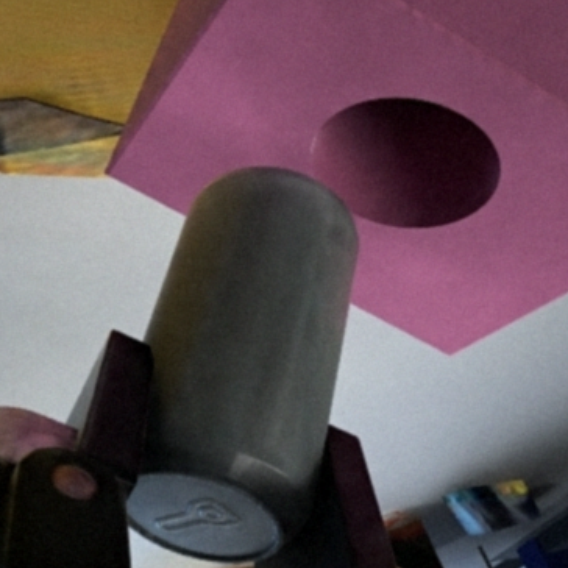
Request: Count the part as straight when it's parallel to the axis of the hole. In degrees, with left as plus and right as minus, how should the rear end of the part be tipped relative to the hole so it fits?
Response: +2°
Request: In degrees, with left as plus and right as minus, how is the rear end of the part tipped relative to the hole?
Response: -2°
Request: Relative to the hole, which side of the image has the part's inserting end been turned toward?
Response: Left
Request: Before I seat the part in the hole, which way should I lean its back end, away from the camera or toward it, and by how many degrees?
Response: Away from the camera, by 7 degrees.
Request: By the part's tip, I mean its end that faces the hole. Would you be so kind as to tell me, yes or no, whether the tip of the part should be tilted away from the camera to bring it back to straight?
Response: No
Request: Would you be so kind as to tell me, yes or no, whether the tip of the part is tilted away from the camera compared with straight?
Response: Yes
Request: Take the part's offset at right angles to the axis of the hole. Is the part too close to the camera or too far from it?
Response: Too close
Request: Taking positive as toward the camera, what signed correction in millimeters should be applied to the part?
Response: -1.7 mm
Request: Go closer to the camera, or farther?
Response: Farther.
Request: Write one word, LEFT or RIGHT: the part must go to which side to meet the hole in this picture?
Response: RIGHT
